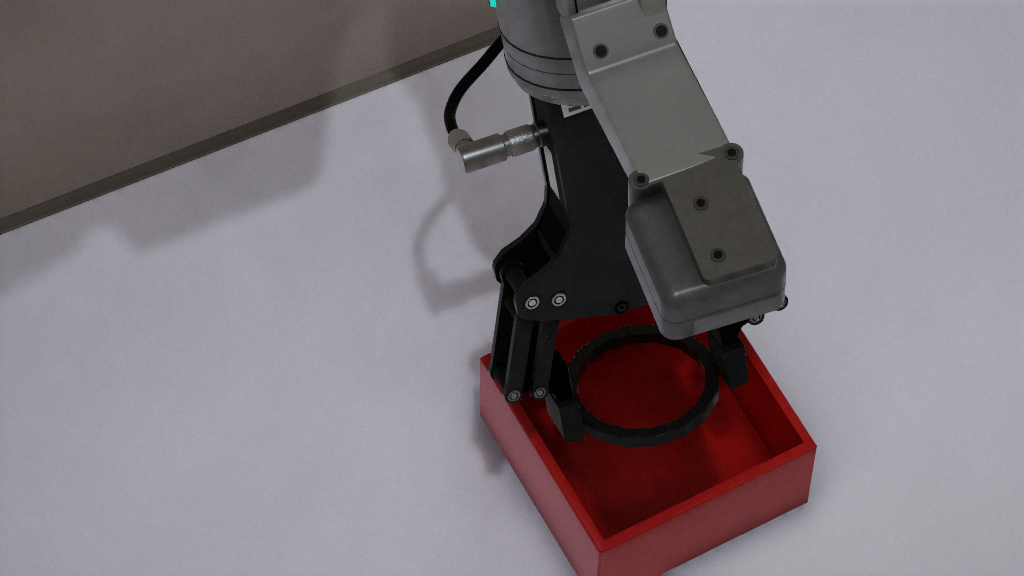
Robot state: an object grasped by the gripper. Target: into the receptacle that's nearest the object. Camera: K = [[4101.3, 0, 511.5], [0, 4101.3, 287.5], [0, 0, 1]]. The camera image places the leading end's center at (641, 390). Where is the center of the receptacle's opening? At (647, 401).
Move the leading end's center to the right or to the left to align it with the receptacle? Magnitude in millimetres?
2.5 mm right

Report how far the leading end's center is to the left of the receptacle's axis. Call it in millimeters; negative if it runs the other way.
2.5

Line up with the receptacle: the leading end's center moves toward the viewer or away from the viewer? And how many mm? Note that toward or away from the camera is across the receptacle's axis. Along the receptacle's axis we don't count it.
6.2 mm away

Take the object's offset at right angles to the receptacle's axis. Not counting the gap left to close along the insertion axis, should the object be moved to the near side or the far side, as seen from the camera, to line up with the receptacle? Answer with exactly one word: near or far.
far

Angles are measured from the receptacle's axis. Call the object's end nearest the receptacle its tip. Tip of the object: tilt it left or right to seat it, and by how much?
Left by 7°

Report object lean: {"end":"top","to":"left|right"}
{"end":"top","to":"left"}

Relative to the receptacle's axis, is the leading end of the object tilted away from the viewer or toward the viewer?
toward

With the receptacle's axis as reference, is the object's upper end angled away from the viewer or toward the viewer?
away

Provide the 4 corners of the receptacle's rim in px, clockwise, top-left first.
(492, 359), (690, 266), (804, 442), (603, 541)

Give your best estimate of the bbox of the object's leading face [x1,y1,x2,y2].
[564, 334, 719, 447]

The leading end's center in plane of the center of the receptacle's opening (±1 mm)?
no

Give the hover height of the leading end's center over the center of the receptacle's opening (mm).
19.7

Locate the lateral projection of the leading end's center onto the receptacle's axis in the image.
(650, 375)

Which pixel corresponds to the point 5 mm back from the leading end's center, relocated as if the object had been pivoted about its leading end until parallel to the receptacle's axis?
(642, 383)

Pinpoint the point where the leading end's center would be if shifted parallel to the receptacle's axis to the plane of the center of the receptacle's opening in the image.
(639, 415)
